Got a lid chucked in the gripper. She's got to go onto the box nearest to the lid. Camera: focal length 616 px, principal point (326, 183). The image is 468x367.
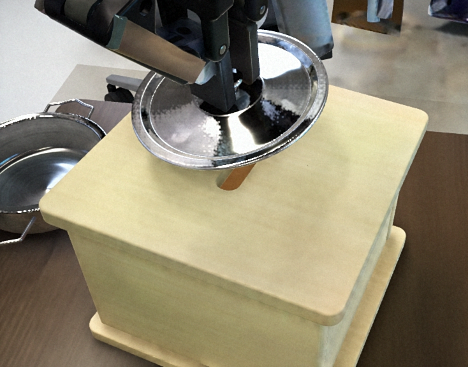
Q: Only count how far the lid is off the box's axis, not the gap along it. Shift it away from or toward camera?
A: Toward
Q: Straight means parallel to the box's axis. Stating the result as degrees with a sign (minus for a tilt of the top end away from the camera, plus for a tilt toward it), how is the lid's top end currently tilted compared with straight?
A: +5.1°
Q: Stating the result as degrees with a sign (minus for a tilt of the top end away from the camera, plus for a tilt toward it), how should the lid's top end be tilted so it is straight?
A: -5.1°
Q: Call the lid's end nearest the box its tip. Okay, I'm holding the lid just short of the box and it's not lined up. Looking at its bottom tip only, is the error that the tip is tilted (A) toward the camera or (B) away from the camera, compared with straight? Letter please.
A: B
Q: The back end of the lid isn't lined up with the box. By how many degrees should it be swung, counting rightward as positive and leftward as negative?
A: +10.2°
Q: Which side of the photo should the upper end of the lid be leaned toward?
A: The right.
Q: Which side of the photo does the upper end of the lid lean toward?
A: The left.
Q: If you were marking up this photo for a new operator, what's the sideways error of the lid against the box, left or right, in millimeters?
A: Left, 9.3 mm
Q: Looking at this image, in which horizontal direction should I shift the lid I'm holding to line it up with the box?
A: To the right.
